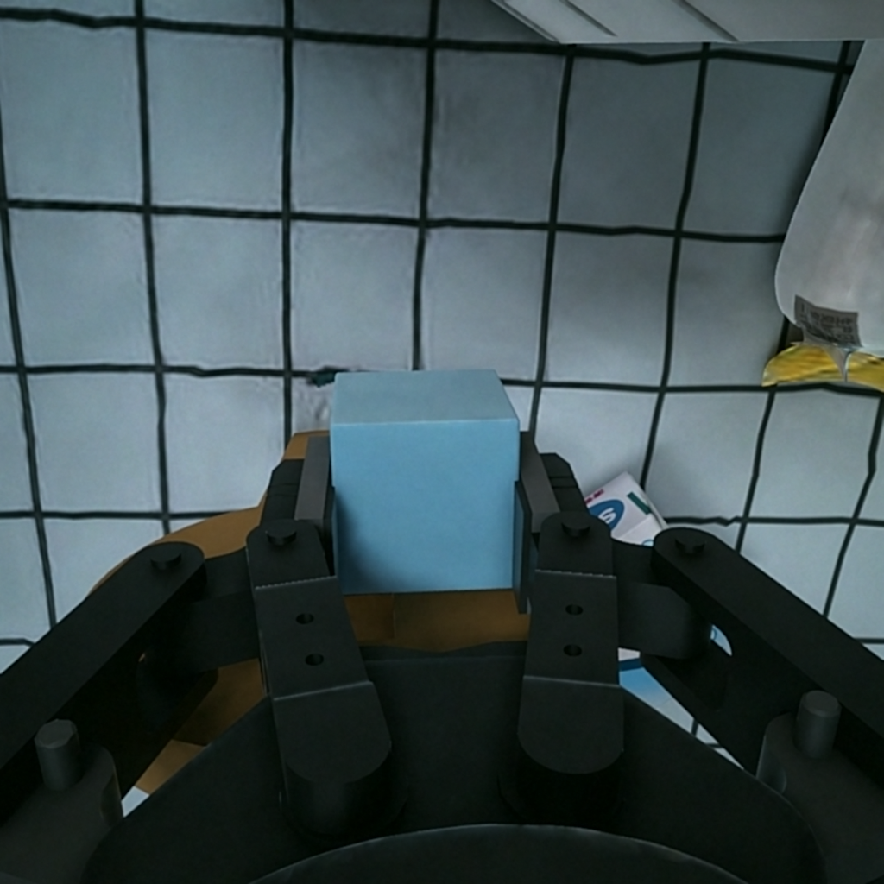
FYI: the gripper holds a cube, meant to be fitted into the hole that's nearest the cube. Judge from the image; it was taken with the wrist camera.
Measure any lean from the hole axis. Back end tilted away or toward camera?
away
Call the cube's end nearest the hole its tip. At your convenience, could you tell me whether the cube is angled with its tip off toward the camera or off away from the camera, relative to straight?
Toward
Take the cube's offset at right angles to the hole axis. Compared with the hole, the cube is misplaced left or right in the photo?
Right
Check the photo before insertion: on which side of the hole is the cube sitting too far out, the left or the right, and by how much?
The right, 25 mm
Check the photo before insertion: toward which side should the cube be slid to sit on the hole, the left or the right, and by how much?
The left, 25 mm
